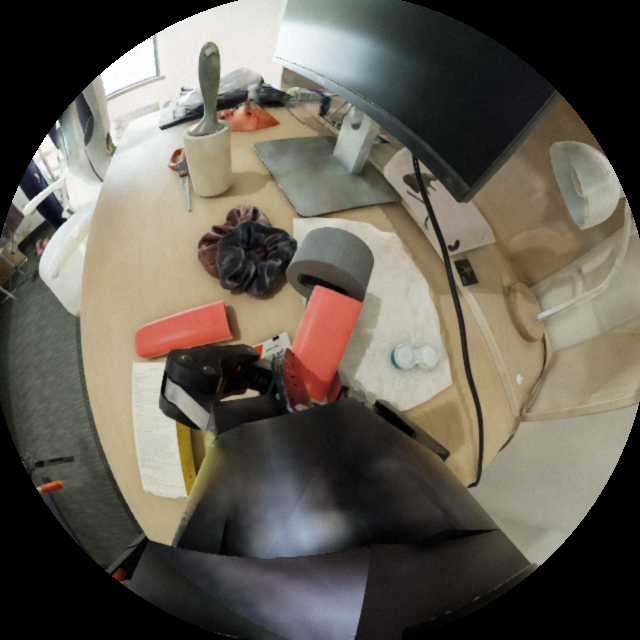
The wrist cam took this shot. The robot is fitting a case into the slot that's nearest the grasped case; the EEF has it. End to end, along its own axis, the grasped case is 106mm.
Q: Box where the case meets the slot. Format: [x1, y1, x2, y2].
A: [280, 240, 430, 390]
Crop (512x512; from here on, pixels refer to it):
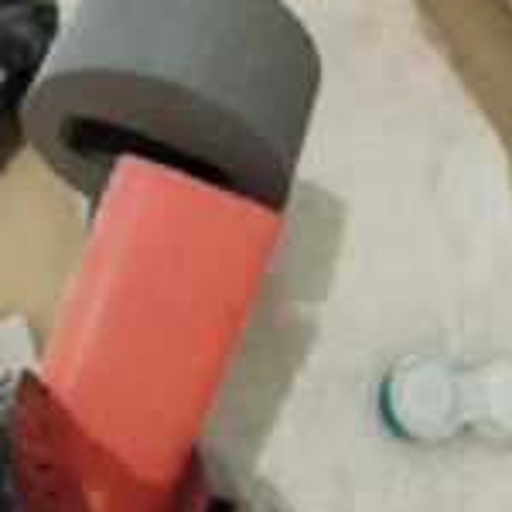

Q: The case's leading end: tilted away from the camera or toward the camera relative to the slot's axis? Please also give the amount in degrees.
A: 13° toward

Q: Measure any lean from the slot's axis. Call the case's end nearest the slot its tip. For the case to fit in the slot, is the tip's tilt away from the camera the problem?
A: No

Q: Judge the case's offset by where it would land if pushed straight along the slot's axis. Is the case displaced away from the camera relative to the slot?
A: No

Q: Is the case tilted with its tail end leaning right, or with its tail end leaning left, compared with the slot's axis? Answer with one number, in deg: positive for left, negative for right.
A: 1
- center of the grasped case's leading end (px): (202, 190)
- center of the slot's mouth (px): (150, 163)
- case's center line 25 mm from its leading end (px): (163, 287)
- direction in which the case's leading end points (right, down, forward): [0.37, -0.91, 0.16]
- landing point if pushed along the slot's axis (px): (207, 174)
